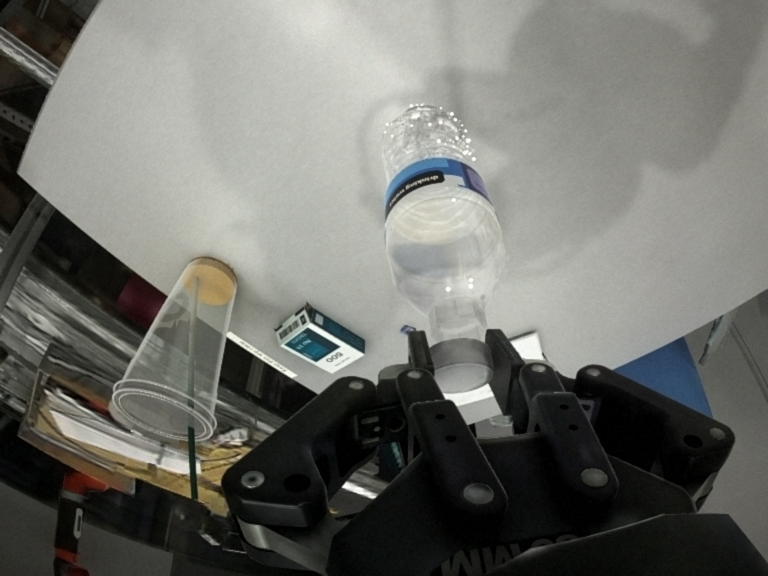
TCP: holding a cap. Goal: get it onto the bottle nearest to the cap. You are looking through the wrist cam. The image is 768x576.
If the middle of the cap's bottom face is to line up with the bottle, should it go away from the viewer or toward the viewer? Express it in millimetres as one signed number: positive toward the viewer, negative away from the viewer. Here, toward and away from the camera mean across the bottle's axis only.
6.3

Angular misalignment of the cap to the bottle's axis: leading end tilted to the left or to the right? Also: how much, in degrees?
right, 0.7°

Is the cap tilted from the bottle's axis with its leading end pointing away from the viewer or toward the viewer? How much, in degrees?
toward, 6.1°

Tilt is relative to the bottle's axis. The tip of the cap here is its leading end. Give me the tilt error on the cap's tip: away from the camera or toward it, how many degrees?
Toward the camera, 6.1°

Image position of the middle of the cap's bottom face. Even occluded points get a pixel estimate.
(456, 354)

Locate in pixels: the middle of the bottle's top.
(459, 332)

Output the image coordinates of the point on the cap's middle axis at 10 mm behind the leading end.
(458, 376)

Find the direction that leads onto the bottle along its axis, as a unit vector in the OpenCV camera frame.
[0.00, -0.71, 0.70]

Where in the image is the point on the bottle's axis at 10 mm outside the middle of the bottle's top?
(462, 351)

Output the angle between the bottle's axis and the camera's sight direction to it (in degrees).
52.7°

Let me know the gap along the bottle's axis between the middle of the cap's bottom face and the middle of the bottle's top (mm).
7.0 mm

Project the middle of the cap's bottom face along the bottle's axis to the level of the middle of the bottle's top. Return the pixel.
(454, 341)

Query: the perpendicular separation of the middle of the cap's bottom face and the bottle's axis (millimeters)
6.9 mm
